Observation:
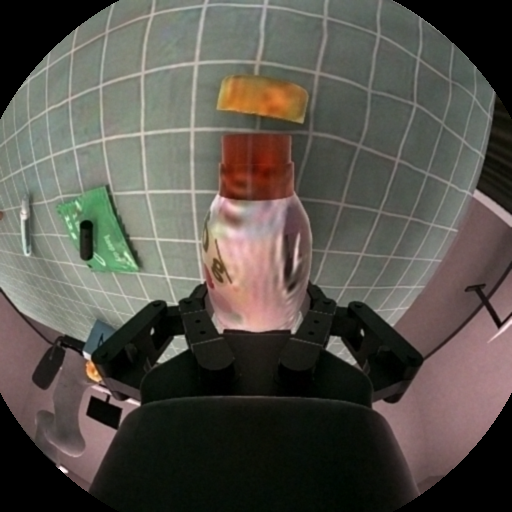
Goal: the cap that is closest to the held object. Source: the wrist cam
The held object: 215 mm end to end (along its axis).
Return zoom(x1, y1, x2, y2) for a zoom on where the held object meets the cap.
zoom(130, 50, 380, 300)
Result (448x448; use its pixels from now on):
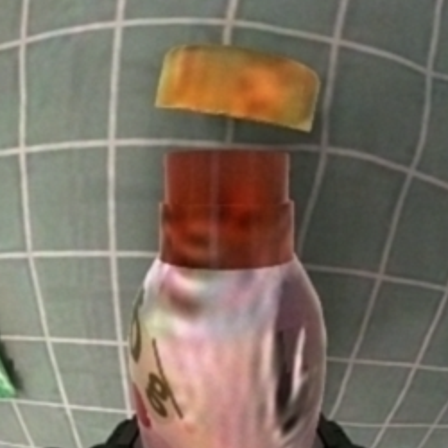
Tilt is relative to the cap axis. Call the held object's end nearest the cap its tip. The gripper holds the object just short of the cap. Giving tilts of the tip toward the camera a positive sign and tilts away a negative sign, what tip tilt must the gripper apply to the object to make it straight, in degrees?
+8°
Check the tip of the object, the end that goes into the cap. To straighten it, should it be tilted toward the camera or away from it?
Toward the camera
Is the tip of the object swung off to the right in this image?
No.
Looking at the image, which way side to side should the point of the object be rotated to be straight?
Right
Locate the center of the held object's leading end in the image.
[226, 151]
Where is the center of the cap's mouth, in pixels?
[233, 115]
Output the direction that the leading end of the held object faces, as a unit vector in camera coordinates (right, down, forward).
[-0.01, -0.86, -0.52]
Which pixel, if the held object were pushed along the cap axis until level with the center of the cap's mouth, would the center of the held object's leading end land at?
[233, 115]
